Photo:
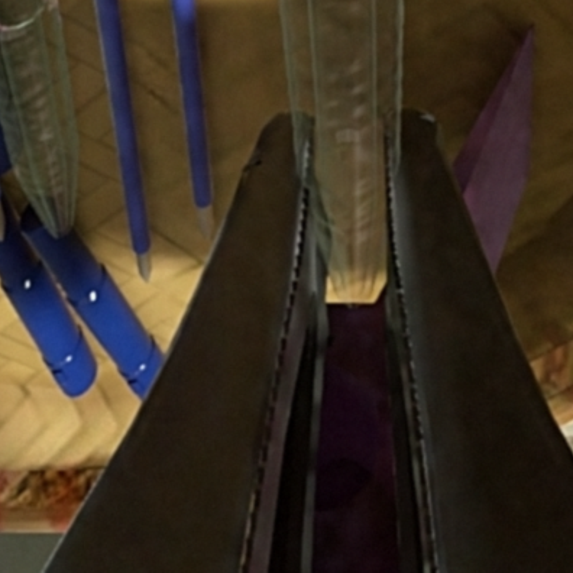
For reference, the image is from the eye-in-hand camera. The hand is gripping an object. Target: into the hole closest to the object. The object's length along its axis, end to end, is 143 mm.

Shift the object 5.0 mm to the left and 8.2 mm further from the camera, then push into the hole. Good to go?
Not yet. That move goes the wrong way. Swing the object's rear end 3 degrees to the left, pivoting on its leading end. Shift the object 5.0 mm to the left and 8.2 mm nearer to the camera. Then push it straight in.
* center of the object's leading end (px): (353, 286)
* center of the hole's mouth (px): (324, 433)
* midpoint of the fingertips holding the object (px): (351, 152)
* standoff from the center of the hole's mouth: 7.0 mm
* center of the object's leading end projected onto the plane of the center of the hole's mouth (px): (358, 323)
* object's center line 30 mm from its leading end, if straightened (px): (328, 91)
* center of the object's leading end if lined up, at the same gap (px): (318, 397)
